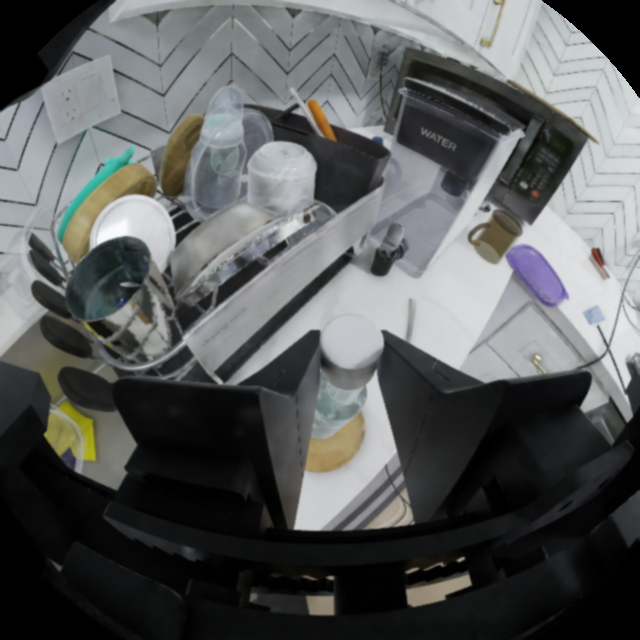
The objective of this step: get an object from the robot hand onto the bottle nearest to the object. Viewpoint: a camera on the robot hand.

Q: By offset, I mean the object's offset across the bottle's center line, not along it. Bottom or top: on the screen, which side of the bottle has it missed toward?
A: bottom
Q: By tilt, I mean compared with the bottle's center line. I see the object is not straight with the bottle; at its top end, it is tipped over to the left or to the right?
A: It is tipped to the left.
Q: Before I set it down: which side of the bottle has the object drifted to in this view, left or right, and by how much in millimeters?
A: Left, 9 millimeters
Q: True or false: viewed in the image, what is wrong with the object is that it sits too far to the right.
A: False
